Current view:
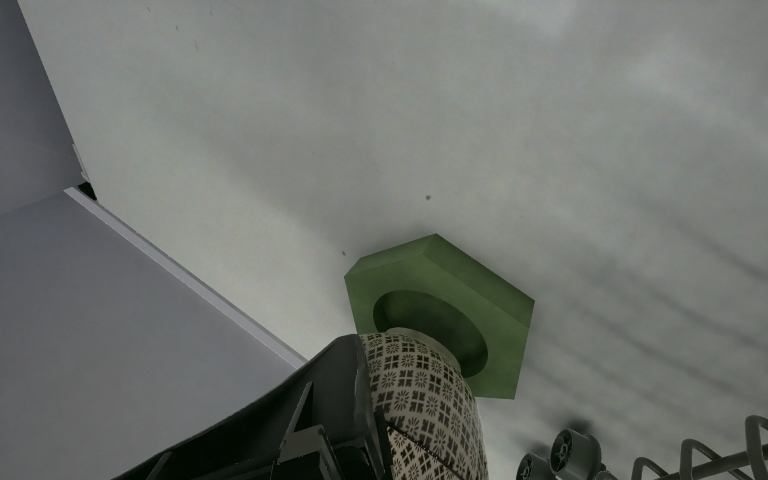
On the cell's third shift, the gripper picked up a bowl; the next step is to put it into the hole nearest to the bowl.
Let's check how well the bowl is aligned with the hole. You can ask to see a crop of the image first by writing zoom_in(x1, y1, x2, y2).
zoom_in(300, 250, 520, 470)
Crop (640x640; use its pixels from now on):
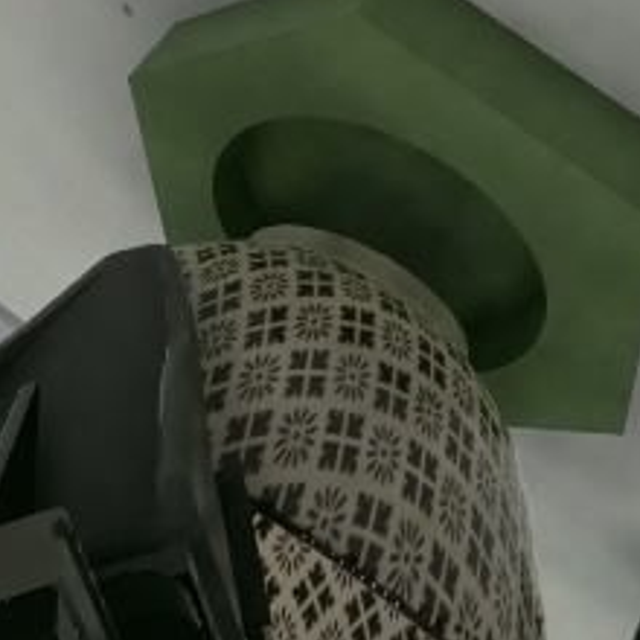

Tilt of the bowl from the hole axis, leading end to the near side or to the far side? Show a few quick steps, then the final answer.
Leading end at [351, 302]
30 mm back along its center line: [293, 427]
If it were straight, that would be at [294, 420]
The difference has a component of 7.6 px to the far side
At about 2.25 px/mm, that's 7.6 / 2.25 = 3.4 mm
Its back end leans asin(3.4 / 30) = 7° that way, so its leading end points to the near side
=> near side

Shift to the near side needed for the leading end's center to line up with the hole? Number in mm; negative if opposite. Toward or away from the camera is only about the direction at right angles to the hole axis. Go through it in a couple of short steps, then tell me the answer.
Leading end at [351, 302], hole at [366, 252]
Gap along the axis ≈ 6.2 mm
Pushed straight in, it lands at [362, 281]
Its miss has a component of 26.7 px to the far side
Scale that way ≈ 2.57 px/mm
Offset = 26.7 / 2.57 = 10.4 mm
=> 10.4

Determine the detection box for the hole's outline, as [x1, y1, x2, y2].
[213, 116, 545, 374]

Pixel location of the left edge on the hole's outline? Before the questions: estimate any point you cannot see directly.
[214, 167]

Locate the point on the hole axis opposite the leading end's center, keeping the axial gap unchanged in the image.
[355, 274]

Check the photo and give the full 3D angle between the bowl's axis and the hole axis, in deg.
6
